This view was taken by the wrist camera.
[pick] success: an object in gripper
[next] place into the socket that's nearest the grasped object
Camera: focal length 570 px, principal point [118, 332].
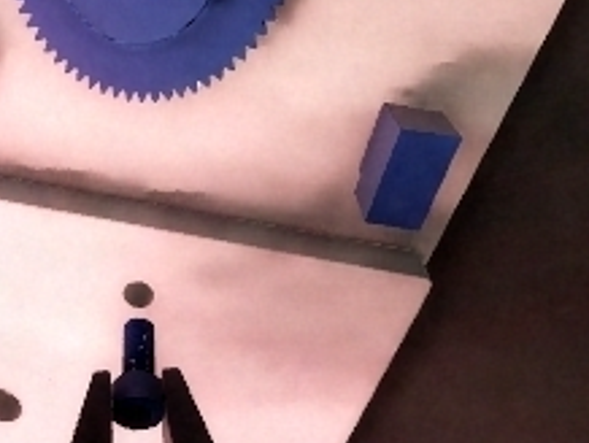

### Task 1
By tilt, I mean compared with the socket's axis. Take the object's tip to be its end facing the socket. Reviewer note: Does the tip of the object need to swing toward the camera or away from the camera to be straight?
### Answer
The tip needs to swing 5.0° away from the camera.
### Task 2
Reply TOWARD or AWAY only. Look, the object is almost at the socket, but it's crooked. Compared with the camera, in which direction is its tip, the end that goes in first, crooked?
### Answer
TOWARD
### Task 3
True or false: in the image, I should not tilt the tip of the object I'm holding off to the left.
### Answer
True
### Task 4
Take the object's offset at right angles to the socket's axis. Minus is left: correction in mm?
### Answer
-2 mm
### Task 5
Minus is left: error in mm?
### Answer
2 mm
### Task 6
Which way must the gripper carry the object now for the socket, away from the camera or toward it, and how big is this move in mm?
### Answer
Away from the camera, 3 mm.
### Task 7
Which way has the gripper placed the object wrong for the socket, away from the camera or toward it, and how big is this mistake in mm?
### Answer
Toward the camera, 3 mm.
